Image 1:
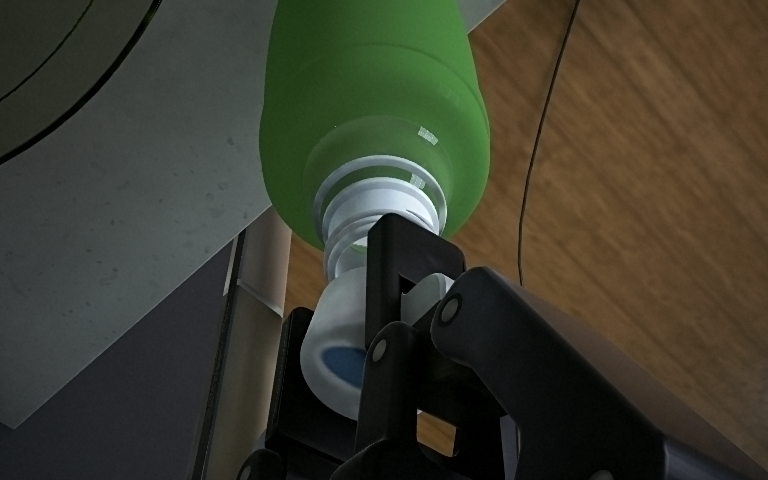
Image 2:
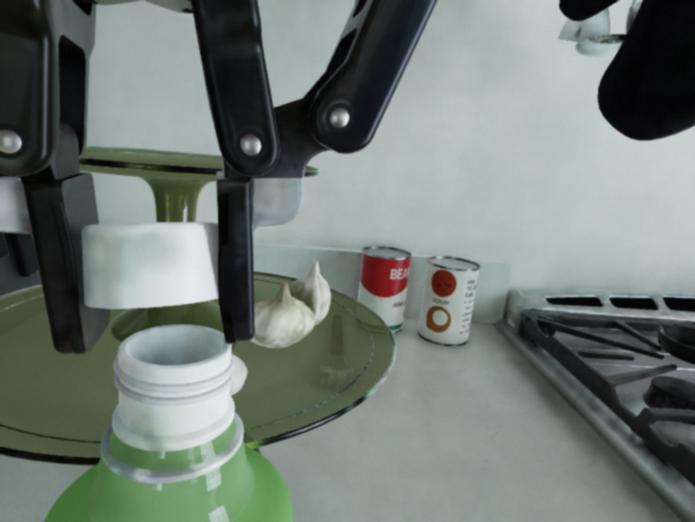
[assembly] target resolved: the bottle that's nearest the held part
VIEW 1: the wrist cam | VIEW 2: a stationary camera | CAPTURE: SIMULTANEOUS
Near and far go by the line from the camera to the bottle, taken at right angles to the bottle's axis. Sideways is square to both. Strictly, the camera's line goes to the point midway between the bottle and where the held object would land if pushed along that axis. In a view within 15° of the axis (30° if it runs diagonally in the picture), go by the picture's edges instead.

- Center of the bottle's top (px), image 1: [383, 274]
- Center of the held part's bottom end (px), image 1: [383, 323]
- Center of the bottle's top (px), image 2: [177, 343]
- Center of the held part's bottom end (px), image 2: [159, 298]
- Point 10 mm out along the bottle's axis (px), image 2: [177, 304]
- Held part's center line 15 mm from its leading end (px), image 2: [155, 233]
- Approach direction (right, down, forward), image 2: [-0.09, 0.97, 0.24]
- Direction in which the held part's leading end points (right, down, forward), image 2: [0.03, 1.00, 0.06]
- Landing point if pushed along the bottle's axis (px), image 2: [159, 347]
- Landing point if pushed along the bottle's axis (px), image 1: [381, 288]

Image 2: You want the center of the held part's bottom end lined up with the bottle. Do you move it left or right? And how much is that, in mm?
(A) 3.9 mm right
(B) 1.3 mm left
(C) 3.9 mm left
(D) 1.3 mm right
A

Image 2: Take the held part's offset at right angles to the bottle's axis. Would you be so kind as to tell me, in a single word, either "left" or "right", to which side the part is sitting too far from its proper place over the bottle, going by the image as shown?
left

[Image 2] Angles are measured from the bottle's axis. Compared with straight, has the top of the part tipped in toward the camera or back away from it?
It has tipped 12 degrees back away from the camera.

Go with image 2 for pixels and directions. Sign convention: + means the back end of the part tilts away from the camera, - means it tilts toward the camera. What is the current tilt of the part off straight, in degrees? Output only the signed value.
+12

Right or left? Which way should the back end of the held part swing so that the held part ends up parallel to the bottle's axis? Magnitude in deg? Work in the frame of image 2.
Right, 3°

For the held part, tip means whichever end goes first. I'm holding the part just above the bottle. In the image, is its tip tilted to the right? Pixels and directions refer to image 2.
Yes

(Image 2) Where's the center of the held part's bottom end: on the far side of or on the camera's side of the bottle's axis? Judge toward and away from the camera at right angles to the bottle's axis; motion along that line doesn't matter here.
Camera's side

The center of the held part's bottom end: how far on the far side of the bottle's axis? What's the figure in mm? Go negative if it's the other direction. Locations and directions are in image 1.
4.2

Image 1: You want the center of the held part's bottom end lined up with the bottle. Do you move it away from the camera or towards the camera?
Towards
